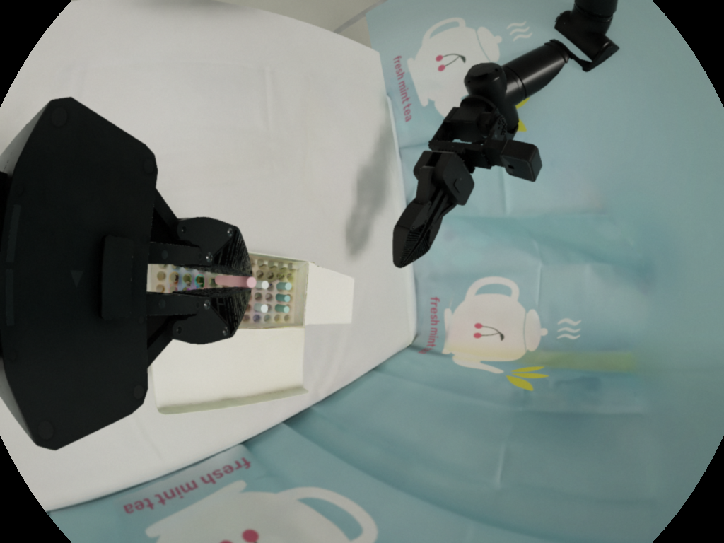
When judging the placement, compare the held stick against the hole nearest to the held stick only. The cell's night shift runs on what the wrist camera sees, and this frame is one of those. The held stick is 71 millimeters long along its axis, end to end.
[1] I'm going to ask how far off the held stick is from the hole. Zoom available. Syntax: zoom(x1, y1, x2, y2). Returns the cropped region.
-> zoom(170, 230, 270, 330)
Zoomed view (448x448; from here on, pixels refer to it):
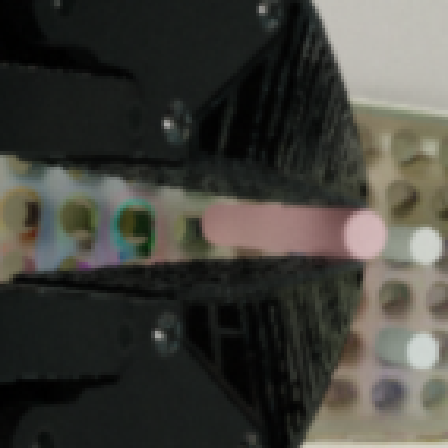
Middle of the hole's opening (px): [191, 229]
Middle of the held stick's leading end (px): [219, 224]
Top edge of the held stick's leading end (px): [221, 203]
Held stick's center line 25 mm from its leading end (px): [262, 227]
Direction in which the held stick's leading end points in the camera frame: [-0.76, 0.00, 0.65]
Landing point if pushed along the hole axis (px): [182, 220]
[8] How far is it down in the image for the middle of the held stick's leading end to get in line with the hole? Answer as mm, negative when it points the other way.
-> +2
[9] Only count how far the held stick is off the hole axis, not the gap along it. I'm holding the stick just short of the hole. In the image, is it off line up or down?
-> up
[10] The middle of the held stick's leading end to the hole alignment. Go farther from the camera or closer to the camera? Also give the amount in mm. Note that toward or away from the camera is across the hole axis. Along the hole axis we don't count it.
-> 3 mm farther
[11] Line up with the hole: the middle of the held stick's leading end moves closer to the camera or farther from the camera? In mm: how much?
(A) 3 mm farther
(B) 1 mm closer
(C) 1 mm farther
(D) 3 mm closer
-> A
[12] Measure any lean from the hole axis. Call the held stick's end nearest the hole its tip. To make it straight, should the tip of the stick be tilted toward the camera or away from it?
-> The tip should be tilted 1.9° away from the camera.
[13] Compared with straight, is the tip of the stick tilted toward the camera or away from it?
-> The tip is tilted 1.9° toward the camera.
